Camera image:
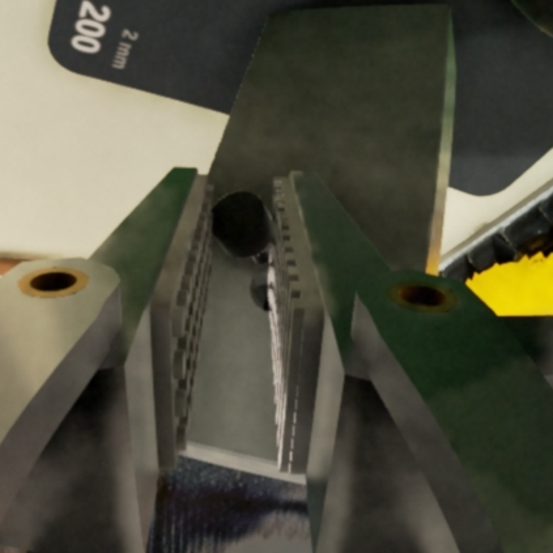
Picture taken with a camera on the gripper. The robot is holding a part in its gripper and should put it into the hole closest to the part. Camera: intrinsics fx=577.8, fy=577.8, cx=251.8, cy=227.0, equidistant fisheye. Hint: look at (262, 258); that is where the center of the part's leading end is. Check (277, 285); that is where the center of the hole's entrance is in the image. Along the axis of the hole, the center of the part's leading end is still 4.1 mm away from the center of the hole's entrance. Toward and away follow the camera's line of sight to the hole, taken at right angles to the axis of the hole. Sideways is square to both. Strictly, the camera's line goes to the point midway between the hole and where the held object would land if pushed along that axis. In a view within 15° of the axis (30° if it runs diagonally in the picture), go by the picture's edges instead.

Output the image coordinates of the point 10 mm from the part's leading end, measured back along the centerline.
(246, 231)

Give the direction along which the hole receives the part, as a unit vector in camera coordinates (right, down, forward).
[0.30, 0.53, 0.79]

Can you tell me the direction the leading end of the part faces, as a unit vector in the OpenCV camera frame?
[0.32, 0.54, 0.78]

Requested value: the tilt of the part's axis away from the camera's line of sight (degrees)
36

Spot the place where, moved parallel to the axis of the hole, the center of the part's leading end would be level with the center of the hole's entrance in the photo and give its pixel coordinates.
(268, 267)

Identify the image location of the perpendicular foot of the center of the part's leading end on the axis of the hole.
(272, 276)

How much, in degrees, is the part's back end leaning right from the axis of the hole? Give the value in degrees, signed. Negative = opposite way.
-1

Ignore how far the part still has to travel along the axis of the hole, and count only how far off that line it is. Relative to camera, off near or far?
Far

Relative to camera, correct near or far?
Near

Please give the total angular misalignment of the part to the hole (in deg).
1
